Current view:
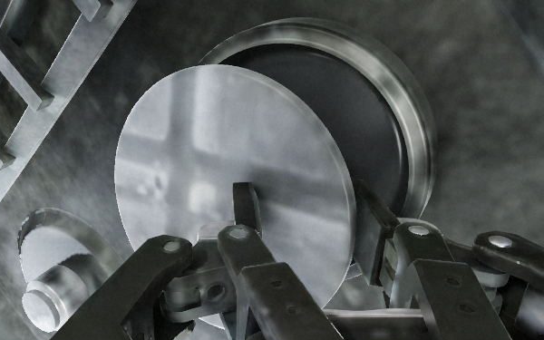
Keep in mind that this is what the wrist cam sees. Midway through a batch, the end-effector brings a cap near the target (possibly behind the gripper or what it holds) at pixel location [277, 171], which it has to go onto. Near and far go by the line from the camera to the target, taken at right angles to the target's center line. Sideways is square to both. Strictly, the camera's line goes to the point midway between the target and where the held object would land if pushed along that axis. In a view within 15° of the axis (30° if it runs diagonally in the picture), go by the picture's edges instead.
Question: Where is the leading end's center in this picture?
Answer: (220, 207)

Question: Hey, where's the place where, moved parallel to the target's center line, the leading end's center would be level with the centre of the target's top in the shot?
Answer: (256, 177)

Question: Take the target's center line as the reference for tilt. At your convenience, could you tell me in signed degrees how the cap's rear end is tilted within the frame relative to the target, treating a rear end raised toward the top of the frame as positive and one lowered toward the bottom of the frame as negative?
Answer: +6.4°

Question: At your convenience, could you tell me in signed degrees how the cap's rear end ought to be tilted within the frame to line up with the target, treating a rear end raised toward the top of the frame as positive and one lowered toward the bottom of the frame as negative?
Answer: -6.4°

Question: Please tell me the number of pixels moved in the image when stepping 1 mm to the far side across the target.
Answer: 1.9

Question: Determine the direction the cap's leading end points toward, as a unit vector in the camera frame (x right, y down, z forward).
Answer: [0.59, -0.32, 0.74]

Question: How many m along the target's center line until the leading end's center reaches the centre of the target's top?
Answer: 0.0347 m

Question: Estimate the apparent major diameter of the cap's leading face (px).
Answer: 276 px

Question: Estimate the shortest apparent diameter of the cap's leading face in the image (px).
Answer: 220 px

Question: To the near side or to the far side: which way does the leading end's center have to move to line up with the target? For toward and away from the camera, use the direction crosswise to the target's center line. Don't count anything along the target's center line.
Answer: Near side

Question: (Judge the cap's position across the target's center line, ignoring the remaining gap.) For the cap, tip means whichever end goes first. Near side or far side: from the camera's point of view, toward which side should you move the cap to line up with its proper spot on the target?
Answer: Near side

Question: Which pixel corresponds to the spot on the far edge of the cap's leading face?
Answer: (152, 264)
